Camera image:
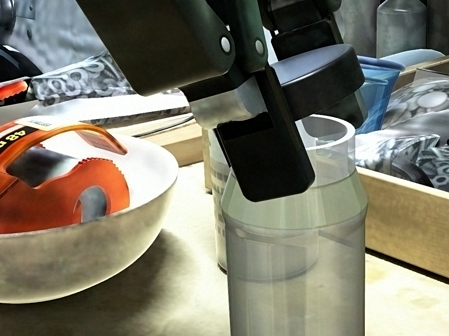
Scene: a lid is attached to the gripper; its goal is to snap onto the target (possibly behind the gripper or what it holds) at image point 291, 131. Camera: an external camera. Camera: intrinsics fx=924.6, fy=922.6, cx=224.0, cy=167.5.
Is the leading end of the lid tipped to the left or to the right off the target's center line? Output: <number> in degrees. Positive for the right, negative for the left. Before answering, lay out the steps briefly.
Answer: Leading end at (289, 107)
10 mm back along its center line: (277, 77)
If it were straight, that would be at (288, 75)
The difference has a component of 10.5 px to the left
At about 3.24 px/mm, that's 10.5 / 3.24 = 3.2 mm
Its upper end leans asin(3.2 / 10) = 19° that way, so its leading end points to the right
=> 19
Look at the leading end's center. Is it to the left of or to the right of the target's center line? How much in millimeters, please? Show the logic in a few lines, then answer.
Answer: Leading end at (289, 107), target at (291, 131)
Gap along the axis ≈ 9.3 mm
Pushed straight on, it lands at (289, 135)
Its miss has a component of 2.0 px to the left
Scale that way ≈ 3.16 px/mm
Offset = 2.0 / 3.16 = 0.6 mm
=> 0.6 mm left
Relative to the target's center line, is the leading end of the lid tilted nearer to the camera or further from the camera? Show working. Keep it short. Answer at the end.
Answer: If it were straight, the lid would be seen about 74° from end-on
It's seen about 79° from end-on
Its upper end leans 79 - 74 = 5° further from the camera, so its leading end points nearer to the camera
=> nearer
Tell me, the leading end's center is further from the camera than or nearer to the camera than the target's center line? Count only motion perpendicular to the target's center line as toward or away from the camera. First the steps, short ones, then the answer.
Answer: Leading end at (289, 107), target at (291, 131)
Gap along the axis ≈ 9.3 mm
Pushed straight on, it lands at (289, 135)
Its miss has a component of 4.2 px nearer to the camera
Scale that way ≈ 0.94 px/mm
Offset = 4.2 / 0.94 = 4.5 mm
=> nearer
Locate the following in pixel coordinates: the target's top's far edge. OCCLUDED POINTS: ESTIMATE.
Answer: (291, 113)
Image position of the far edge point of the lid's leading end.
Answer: (290, 92)
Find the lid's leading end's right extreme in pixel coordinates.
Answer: (365, 78)
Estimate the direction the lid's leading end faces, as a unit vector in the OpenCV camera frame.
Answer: [0.36, 0.91, 0.22]
